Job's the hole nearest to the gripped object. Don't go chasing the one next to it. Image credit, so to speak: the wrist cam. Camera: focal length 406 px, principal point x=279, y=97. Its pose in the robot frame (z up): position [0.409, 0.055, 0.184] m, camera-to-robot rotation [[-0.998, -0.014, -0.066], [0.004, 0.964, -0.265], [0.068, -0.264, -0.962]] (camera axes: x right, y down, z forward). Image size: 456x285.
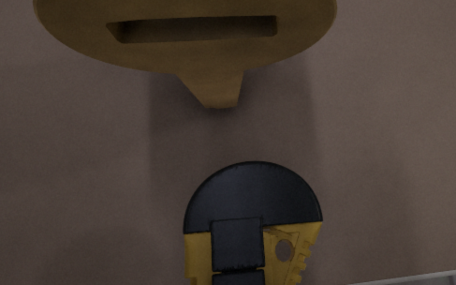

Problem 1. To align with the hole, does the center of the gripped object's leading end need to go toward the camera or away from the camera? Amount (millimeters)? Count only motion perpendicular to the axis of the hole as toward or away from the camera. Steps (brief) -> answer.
Leading end at x=249, y=163, hole at x=196, y=29
Gap along the axis ≈ 32.4 mm
Pushed straight in, it lands at x=243, y=63
Its miss has a component of 34.6 px away from the camera
Scale that way ≈ 1.31 px/mm
Offset = 34.6 / 1.31 = 26.4 mm
Answer: toward, 26.4 mm
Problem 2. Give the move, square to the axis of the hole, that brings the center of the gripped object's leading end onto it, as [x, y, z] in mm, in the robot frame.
[11.7, 0.9, 26.9]
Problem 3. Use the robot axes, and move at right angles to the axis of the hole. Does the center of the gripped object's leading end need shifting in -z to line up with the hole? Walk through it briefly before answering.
Move right ≈ -13.0 mm, along [-1.00, -0.08, -0.05]
Move away from the camera ≈ -26.3 mm, along [0.05, 0.00, -1.00]
z: -13.0 × -0.05 + -26.3 × -1.0 = 27.0 mm
Answer: no
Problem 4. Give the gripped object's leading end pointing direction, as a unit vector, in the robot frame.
[0.08, -0.99, -0.12]
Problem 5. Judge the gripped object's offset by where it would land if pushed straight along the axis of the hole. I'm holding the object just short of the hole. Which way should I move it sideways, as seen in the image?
Left.
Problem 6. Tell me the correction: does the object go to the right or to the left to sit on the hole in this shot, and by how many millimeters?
To the left, 13.0 millimeters
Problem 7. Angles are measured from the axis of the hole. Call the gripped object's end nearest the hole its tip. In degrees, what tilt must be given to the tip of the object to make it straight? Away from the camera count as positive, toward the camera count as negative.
-7°
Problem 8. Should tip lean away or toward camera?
toward
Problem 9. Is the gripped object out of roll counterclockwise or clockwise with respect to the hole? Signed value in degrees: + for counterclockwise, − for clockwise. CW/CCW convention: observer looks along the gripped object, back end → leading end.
-1
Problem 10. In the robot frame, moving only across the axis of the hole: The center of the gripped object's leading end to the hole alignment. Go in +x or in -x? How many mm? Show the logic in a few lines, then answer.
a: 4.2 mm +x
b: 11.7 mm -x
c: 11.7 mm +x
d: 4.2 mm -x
Move right ≈ -13.0 mm, along [-1.00, -0.08, -0.05]
Move away from the camera ≈ -26.3 mm, along [0.05, 0.00, -1.00]
x: -13.0 × -1.0 + -26.3 × 0.05 = 11.7 mm
Answer: c
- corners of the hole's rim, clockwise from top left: x=101, y=21, x=280, y=13, x=277, y=36, x=120, y=44
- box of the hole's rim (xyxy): [101, 13, 280, 44]
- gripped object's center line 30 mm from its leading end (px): x=256, y=270
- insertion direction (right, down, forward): [-0.08, -0.96, 0.26]
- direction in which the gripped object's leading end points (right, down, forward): [-0.09, -0.92, 0.37]
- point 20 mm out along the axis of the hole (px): x=198, y=104
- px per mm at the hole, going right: 3.9
